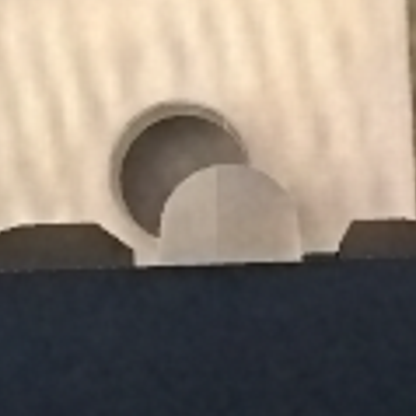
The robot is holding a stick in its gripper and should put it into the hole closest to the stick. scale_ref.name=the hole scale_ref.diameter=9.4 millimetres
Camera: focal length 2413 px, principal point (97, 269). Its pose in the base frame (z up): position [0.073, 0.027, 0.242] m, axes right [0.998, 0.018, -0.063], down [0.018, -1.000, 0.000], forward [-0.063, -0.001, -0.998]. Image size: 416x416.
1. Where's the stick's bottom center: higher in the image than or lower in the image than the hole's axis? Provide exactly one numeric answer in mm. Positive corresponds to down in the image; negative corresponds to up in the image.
3.8
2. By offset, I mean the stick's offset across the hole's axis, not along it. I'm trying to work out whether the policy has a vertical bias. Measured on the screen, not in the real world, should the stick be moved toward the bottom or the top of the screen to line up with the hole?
Top
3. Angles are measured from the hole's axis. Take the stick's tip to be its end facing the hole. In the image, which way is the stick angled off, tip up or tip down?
Tip up
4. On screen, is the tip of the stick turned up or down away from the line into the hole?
up
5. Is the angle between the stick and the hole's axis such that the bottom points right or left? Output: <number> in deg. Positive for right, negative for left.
0
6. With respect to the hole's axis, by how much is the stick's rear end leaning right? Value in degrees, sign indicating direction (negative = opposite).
0
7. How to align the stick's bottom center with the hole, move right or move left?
Left
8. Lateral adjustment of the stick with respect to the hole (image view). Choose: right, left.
Left
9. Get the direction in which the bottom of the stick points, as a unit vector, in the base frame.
[-0.01, 0.37, -0.93]
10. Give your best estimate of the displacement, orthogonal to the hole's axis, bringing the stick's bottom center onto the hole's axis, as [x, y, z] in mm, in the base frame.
[-3.4, 3.7, 0.0]
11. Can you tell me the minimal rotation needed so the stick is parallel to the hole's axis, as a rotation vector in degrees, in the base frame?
[-22, -1, 0]
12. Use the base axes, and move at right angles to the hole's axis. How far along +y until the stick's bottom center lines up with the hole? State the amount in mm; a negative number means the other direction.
3.7
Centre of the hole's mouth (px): (180, 172)
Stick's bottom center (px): (229, 227)
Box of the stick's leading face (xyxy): [160, 161, 298, 290]
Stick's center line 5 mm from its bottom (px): (229, 254)
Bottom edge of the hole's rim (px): (180, 243)
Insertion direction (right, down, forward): [0.06, 0.00, 1.00]
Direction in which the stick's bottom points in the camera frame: [0.05, -0.37, 0.93]
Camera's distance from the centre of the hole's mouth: 16.5 cm
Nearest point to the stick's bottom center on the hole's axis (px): (179, 170)
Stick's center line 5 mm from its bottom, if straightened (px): (228, 225)
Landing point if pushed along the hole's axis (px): (230, 228)
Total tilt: 22°
